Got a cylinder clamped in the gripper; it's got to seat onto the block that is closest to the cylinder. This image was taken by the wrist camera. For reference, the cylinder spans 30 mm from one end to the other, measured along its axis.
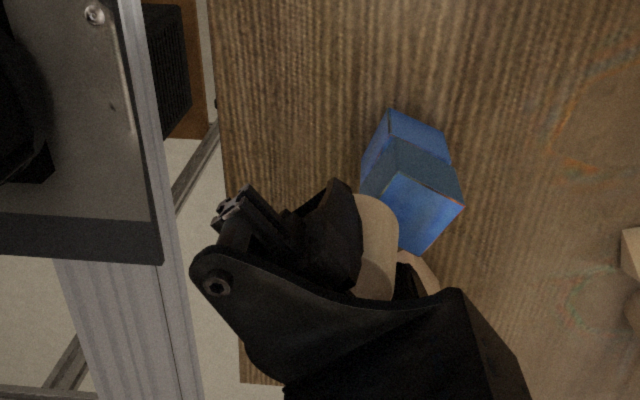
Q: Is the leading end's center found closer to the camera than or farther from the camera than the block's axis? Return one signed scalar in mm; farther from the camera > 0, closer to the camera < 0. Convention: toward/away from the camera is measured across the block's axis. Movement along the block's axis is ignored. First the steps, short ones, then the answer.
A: Leading end at [357, 226], block at [410, 217]
Gap along the axis ≈ 12.8 mm
Pushed straight on, it lands at [358, 207]
Its miss has a component of 11.0 px closer to the camera
Scale that way ≈ 2.23 px/mm
Offset = 11.0 / 2.23 = 4.9 mm
So: -4.9

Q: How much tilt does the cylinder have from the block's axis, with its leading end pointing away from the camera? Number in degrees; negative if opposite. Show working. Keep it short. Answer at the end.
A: Leading end at [357, 226]
10 mm back along its center line: [353, 245]
If it were straight, that would be at [356, 243]
The difference has a component of 1.5 px farther from the camera
At about 2.38 px/mm, that's 1.5 / 2.38 = 0.6 mm
Its tail end leans asin(0.6 / 10) = 3° that way, so its leading end points closer to the camera
So: -3

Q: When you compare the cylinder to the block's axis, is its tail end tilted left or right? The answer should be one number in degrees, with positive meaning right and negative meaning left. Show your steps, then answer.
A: Leading end at [357, 226]
10 mm back along its center line: [353, 245]
If it were straight, that would be at [356, 243]
The difference has a component of 2.7 px left
At about 2.96 px/mm, that's 2.7 / 2.96 = 0.9 mm
Its tail end leans asin(0.9 / 10) = 5° that way, so its leading end points right
So: -5
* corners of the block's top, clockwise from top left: [398, 169], [467, 206], [421, 259], [355, 226]
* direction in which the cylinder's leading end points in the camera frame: [0.17, -0.58, 0.79]
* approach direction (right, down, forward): [0.09, -0.53, 0.84]
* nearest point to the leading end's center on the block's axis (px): [412, 237]
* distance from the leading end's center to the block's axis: 19.9 mm
